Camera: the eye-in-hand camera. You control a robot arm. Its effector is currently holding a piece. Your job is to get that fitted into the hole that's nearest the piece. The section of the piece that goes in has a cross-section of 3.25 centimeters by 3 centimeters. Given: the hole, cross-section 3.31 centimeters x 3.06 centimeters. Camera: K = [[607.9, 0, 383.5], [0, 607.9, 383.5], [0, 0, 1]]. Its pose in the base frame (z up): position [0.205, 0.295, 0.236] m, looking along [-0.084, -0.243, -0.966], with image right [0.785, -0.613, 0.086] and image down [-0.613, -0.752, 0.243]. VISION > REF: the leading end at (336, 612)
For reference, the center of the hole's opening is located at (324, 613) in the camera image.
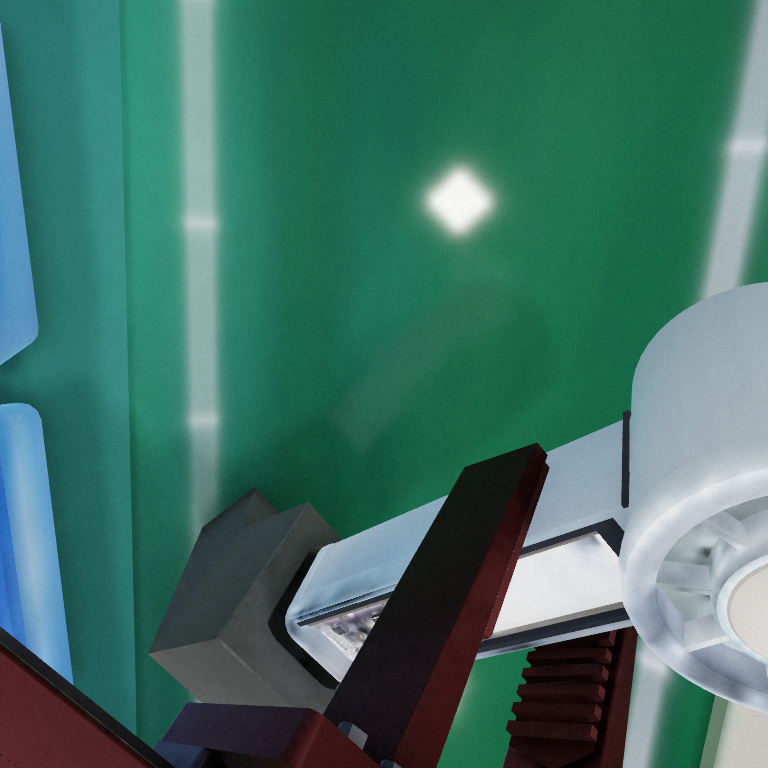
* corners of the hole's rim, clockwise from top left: (317, 538), (376, 602), (333, 696), (262, 626)
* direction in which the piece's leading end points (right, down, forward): [-0.70, 0.43, 0.57]
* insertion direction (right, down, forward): [-0.70, 0.37, 0.61]
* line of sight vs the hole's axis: 40°
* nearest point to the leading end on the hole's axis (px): (333, 611)
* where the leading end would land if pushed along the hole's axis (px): (327, 614)
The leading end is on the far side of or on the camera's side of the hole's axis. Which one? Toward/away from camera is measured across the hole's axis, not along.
far side
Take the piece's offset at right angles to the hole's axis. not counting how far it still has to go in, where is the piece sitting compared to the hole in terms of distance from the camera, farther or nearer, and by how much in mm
farther, 1.0 mm
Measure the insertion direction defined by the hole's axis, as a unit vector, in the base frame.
[-0.83, 0.00, -0.56]
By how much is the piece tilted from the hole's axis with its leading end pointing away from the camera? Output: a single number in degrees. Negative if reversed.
-1
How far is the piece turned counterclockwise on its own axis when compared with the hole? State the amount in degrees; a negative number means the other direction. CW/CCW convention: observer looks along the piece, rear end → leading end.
1
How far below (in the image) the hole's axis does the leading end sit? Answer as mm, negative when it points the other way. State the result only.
0.3
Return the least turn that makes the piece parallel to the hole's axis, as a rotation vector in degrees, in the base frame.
[1, -3, -2]
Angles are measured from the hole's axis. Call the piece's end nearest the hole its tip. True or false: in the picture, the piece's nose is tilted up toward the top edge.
False
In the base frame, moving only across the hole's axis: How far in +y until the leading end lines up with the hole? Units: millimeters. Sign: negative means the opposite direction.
1.0
